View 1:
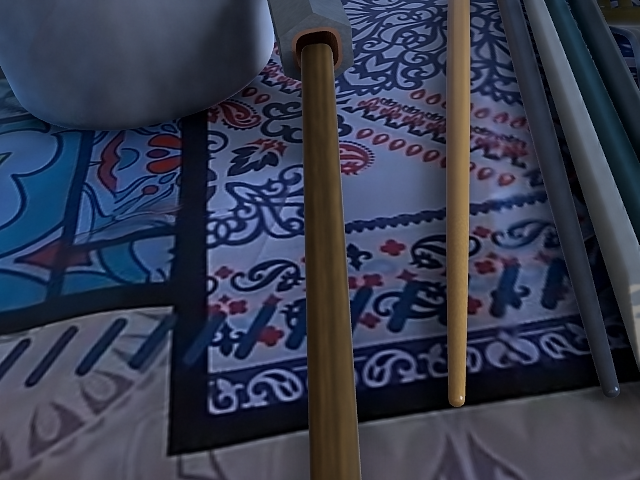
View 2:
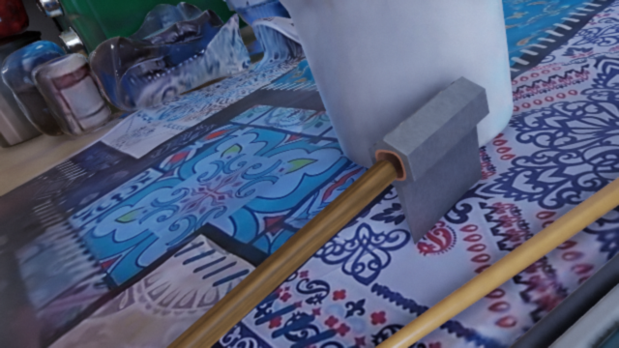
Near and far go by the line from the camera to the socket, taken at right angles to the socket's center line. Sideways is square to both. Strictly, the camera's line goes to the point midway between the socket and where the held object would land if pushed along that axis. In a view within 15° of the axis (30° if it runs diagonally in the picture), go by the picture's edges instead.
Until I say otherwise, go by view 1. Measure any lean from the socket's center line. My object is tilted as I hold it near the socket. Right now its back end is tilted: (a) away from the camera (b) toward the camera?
a
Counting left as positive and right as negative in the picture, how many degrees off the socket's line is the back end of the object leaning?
8.6°
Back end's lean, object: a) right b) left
b
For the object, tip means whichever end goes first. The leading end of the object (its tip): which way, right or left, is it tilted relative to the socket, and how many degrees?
Right, 8.6°
